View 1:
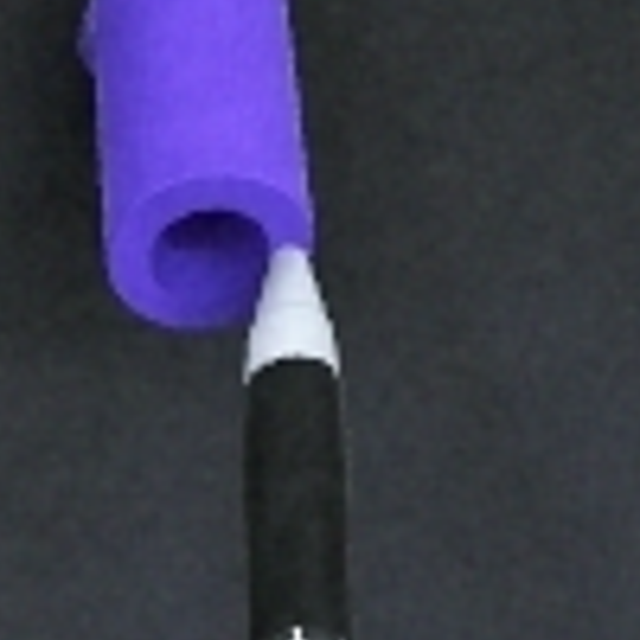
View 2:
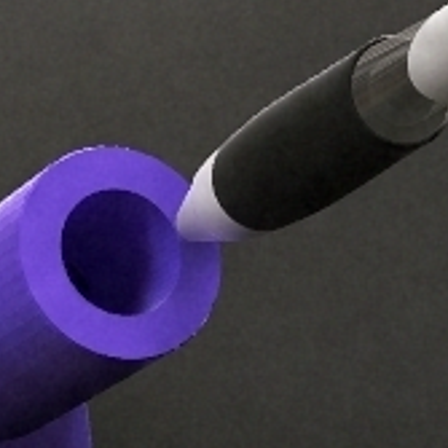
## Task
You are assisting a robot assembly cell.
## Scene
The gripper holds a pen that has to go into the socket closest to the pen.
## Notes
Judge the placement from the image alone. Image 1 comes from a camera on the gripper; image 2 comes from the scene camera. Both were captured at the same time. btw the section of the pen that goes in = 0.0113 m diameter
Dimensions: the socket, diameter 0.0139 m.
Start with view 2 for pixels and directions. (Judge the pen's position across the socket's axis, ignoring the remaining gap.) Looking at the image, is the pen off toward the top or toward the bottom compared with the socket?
It's off toward the top of the image.

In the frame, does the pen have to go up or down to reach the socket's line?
It has to go down in the frame.

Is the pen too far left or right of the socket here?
right

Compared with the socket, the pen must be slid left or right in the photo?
Left

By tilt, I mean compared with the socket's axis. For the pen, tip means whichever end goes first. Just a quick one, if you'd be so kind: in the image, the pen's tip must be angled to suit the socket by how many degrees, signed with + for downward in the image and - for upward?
+2.1°

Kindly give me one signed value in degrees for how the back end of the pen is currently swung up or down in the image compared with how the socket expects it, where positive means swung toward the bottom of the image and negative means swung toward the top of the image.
+2.1°
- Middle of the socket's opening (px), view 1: (209, 255)
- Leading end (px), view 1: (288, 257)
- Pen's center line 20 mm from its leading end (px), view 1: (292, 397)
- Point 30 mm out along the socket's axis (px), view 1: (228, 469)
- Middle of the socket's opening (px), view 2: (121, 252)
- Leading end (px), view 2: (192, 223)
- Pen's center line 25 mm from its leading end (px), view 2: (283, 166)
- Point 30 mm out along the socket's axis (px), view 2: (240, 173)
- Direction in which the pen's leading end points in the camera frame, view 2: [-0.33, 0.21, 0.92]
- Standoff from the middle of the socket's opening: 0.2 mm
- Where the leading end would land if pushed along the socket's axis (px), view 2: (191, 224)
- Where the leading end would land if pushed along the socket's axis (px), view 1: (288, 255)
